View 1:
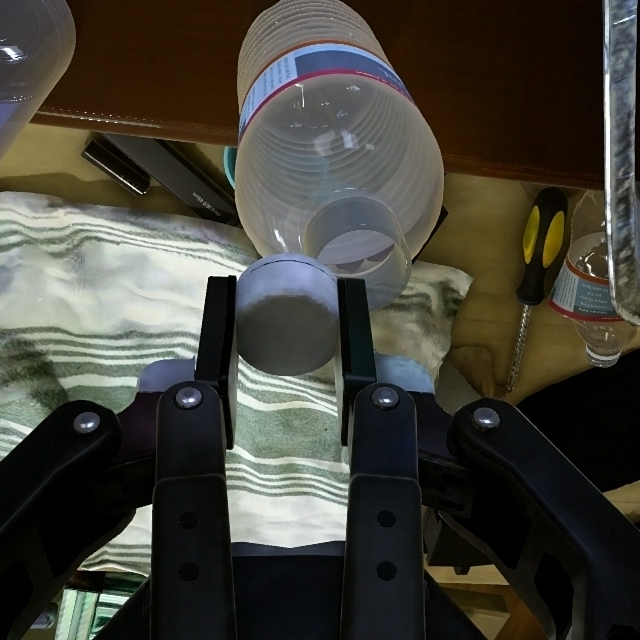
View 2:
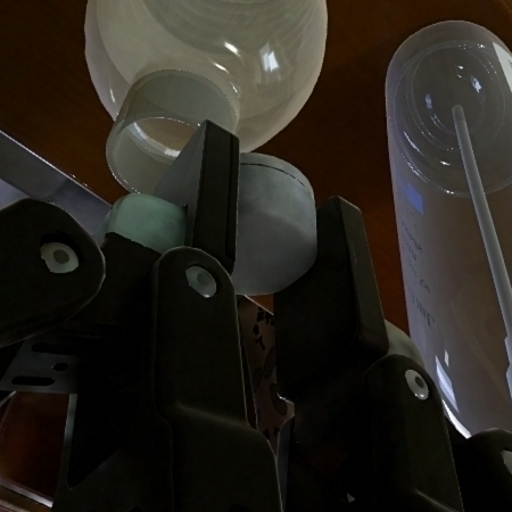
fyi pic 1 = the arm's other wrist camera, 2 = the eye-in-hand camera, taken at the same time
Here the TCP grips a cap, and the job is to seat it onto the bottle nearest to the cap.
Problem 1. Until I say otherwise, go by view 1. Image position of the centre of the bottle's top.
(360, 271)

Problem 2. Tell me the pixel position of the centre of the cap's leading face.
(287, 298)

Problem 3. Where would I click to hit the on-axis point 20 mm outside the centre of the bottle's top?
(371, 315)

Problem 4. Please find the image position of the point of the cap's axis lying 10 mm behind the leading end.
(287, 322)

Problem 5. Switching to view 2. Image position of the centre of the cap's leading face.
(249, 201)

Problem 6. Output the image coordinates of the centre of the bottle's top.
(166, 163)

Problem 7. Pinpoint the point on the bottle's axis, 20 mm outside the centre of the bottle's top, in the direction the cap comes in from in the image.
(144, 231)

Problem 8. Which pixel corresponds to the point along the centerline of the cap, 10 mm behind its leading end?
(247, 236)

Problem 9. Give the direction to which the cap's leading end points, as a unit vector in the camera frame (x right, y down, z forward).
[0.09, -0.72, 0.69]

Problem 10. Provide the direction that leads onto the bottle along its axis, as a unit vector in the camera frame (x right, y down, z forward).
[0.16, -0.71, 0.68]

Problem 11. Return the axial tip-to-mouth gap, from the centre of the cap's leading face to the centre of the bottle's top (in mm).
3.2

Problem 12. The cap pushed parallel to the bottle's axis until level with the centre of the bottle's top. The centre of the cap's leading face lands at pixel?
(250, 191)

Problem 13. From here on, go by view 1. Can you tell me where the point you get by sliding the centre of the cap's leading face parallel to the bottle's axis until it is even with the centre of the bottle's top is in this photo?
(287, 291)

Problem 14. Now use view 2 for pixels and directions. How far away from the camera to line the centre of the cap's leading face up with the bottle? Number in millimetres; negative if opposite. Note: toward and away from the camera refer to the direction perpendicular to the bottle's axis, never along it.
-2.2

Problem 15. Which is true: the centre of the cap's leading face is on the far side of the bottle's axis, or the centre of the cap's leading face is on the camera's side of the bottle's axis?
Far side

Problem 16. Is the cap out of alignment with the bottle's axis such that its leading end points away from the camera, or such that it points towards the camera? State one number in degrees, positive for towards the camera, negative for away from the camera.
-1

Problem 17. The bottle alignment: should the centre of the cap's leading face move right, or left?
Left

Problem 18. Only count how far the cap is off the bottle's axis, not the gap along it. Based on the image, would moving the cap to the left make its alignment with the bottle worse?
No

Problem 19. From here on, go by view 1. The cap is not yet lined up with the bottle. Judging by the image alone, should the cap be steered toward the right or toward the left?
Toward the right

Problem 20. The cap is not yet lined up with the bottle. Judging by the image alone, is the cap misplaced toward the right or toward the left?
Toward the left
